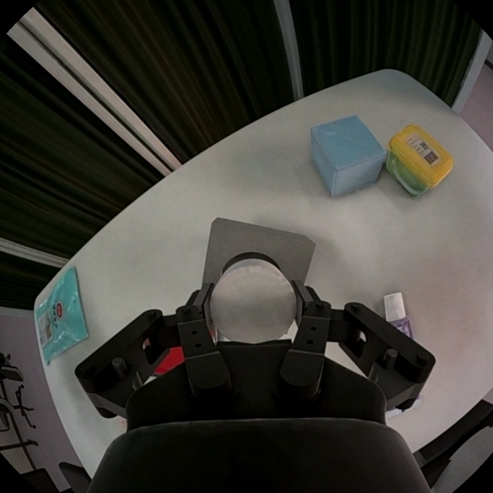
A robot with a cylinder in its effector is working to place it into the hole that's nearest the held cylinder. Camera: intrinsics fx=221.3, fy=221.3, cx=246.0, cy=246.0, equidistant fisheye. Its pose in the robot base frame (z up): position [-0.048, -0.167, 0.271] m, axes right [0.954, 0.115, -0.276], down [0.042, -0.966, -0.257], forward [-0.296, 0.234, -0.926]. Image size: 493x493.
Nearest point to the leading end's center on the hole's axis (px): (252, 300)
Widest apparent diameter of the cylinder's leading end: 69 px
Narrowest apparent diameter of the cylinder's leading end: 66 px
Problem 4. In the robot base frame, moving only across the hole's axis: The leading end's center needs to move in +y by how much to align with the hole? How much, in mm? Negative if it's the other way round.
-5.3
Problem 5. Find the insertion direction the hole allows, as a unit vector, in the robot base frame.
[-0.30, 0.47, -0.83]
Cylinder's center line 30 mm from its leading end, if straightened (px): (253, 313)
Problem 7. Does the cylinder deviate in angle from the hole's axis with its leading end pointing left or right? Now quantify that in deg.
0 degrees
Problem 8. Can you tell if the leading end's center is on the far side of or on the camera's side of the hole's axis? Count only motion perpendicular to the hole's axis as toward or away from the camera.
Camera's side
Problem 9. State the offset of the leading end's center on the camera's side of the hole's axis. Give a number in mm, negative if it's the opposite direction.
6.0
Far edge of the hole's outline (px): (253, 309)
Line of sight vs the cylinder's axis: 15 degrees
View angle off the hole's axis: 24 degrees
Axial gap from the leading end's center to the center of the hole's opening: 34.3 mm
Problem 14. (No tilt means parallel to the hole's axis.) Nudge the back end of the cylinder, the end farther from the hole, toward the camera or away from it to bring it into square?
Away from it
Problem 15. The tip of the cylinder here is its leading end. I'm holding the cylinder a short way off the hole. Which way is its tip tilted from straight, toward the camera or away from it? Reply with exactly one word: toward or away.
away
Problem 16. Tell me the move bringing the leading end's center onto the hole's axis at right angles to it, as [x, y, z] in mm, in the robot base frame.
[-0.3, -5.3, -2.9]
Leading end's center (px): (252, 293)
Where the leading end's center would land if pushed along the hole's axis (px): (251, 276)
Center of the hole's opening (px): (251, 282)
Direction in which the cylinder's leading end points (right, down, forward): [0.01, -0.06, 1.00]
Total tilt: 11 degrees
